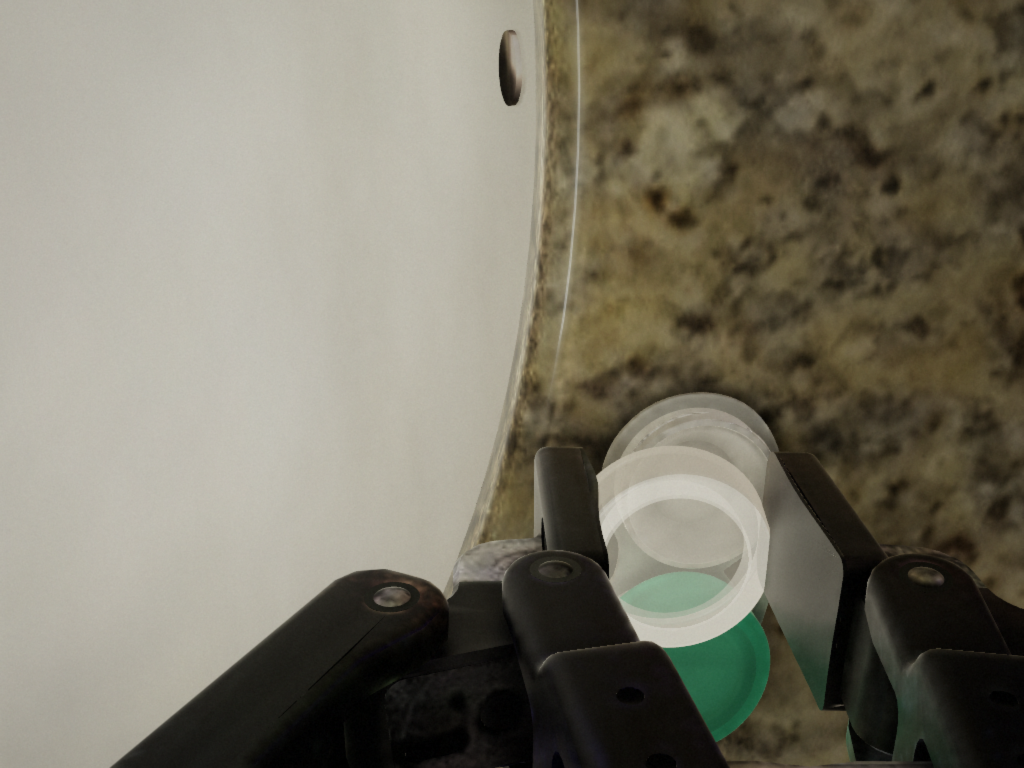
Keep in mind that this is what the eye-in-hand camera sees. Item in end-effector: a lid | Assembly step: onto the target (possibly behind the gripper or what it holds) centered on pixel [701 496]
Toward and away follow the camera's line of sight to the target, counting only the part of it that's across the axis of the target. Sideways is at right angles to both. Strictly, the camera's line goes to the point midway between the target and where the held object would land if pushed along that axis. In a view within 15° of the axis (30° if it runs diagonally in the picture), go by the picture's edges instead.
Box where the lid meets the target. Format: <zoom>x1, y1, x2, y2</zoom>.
<zoom>460, 250, 870, 660</zoom>
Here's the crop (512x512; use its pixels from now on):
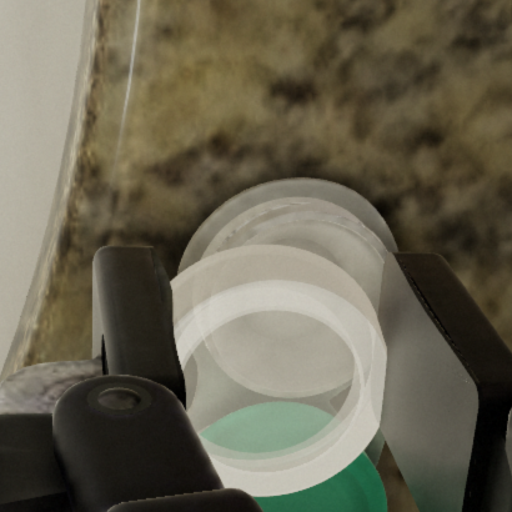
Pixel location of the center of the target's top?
(301, 307)
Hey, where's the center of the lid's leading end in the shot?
(257, 358)
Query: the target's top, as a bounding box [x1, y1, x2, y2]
[201, 211, 399, 399]
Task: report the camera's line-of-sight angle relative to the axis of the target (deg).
29°
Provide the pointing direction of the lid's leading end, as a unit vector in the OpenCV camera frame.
[-0.03, -0.34, 0.94]
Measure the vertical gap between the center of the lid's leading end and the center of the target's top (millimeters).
9 mm
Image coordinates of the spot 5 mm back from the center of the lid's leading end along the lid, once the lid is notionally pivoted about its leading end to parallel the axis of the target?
(267, 376)
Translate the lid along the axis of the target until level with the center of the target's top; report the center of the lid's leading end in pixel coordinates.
(241, 330)
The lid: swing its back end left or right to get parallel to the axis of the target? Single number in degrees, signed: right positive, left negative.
5
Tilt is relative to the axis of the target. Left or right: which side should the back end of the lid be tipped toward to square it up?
Right
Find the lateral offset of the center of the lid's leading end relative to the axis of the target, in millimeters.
9 mm
